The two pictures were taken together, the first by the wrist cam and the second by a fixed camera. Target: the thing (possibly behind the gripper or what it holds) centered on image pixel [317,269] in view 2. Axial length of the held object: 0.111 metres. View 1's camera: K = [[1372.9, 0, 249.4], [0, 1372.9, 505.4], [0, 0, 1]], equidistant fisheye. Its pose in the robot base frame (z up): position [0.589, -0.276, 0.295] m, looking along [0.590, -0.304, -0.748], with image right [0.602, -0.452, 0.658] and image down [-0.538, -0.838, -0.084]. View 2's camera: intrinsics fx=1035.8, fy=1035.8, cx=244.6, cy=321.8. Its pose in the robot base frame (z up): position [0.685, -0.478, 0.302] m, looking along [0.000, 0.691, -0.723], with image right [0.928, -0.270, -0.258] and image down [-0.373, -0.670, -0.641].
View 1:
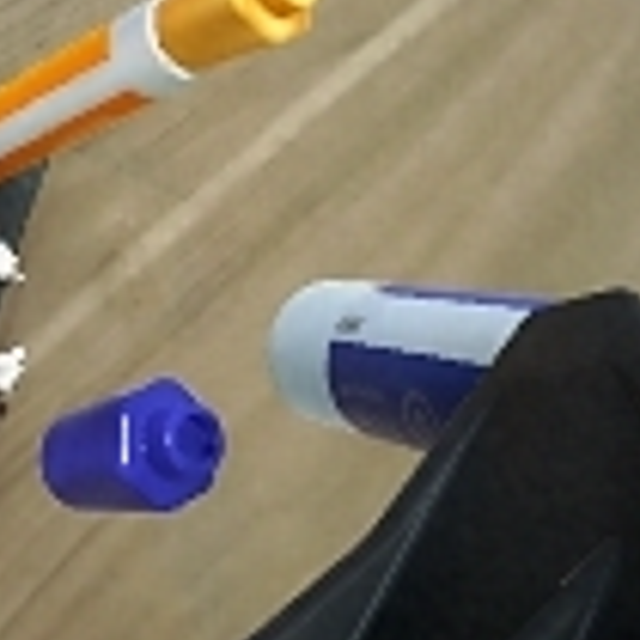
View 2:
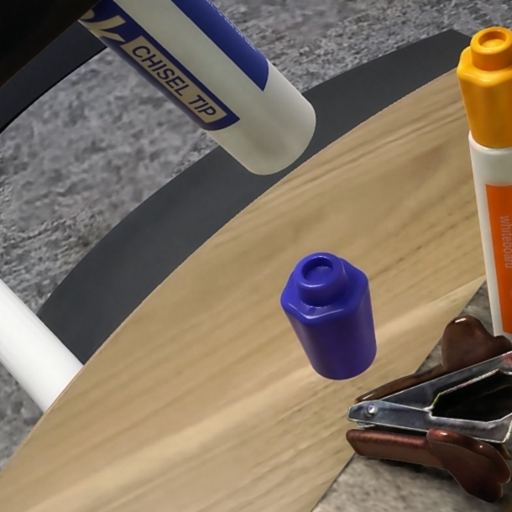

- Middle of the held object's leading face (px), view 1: (330, 351)
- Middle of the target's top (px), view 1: (197, 439)
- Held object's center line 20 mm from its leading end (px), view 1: (412, 366)
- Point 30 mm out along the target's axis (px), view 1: (349, 410)
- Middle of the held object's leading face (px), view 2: (278, 136)
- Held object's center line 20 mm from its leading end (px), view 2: (217, 78)
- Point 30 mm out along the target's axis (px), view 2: (284, 162)
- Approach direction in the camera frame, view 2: [0.26, 0.64, 0.72]
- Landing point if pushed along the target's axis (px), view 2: (311, 244)
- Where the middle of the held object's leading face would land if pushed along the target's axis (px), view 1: (177, 388)
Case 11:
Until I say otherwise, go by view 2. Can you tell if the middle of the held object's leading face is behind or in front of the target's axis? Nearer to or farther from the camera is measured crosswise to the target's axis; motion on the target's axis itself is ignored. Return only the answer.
Behind
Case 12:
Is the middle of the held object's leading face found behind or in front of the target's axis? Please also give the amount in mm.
7.7 mm behind
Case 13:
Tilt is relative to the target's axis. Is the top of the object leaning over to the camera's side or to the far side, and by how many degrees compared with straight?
To the camera's side, 7 degrees.
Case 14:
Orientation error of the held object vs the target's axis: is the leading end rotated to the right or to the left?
Right
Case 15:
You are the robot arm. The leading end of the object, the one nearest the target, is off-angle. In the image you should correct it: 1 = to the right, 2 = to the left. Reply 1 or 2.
2
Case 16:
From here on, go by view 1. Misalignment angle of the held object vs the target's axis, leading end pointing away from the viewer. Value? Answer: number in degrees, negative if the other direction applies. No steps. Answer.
+20
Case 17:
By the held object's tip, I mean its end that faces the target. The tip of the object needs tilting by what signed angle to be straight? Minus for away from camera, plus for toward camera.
+20°
